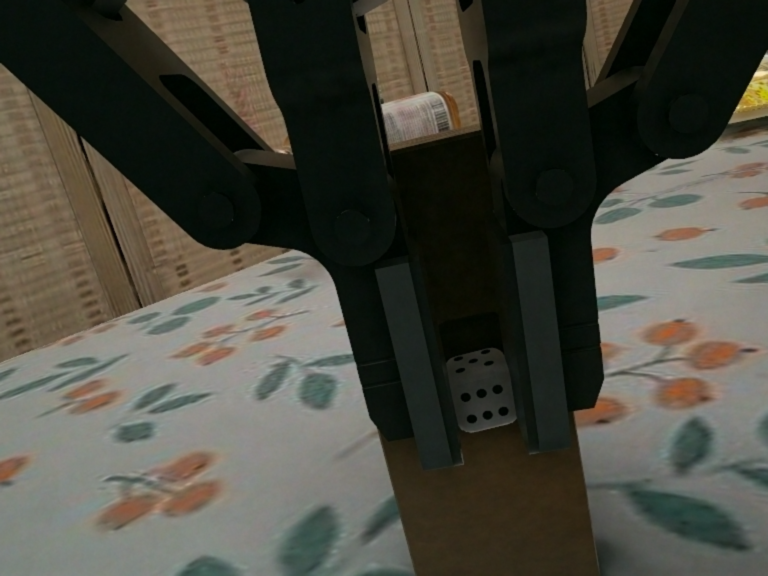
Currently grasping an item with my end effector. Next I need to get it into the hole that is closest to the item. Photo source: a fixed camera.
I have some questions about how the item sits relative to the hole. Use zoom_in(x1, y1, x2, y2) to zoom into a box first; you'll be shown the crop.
zoom_in(360, 250, 560, 450)
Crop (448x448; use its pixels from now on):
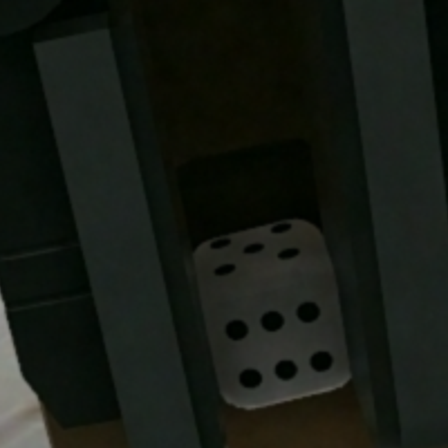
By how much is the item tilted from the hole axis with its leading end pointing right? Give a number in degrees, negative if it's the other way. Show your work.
Leading end at (263, 281)
10 mm back along its center line: (276, 333)
If it were straight, that would be at (278, 332)
The difference has a component of 2.6 px left
At about 12.23 px/mm, that's 2.6 / 12.23 = 0.2 mm
Its tail end leans asin(0.2 / 10) = 1° that way, so its leading end points right
=> +1
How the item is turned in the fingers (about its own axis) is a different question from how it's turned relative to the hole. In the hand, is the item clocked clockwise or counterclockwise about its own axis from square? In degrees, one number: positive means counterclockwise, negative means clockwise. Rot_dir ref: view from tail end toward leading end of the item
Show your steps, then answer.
Across its leading end, its midline runs from (201, 297) to (327, 265)
Square in the fingers, that would run from (200, 292) to (328, 270)
So it's rolled about 5° counterclockwise
=> +5
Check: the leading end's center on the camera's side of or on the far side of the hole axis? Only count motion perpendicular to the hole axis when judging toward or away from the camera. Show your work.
Leading end at (263, 281), hole at (254, 222)
Gap along the axis ≈ 1.9 mm
Pushed straight in, it lands at (261, 272)
Its miss has a component of 49.9 px away from the camera
Scale that way ≈ 10.29 px/mm
Offset = 49.9 / 10.29 = 4.8 mm
=> far side
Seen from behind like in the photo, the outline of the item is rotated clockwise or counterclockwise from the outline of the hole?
counterclockwise
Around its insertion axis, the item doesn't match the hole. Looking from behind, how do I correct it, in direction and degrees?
Clockwise by 4°
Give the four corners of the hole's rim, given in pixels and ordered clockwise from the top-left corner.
(159, 165), (320, 131), (347, 278), (191, 310)
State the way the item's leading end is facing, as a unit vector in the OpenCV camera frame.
[0.04, -0.30, 0.95]
